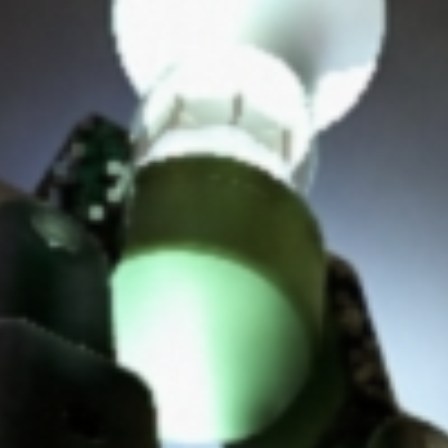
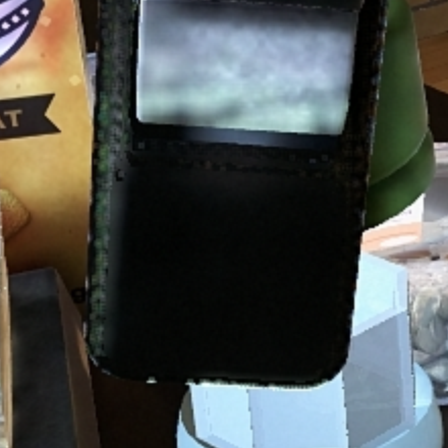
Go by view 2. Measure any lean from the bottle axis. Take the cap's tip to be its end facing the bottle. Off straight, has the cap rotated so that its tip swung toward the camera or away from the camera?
Away from the camera
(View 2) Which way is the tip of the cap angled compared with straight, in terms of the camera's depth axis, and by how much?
Away from the camera, 2°
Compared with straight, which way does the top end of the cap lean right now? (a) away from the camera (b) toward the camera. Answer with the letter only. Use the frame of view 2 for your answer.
b
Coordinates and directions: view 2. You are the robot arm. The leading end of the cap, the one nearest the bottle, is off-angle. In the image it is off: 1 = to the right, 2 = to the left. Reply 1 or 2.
1
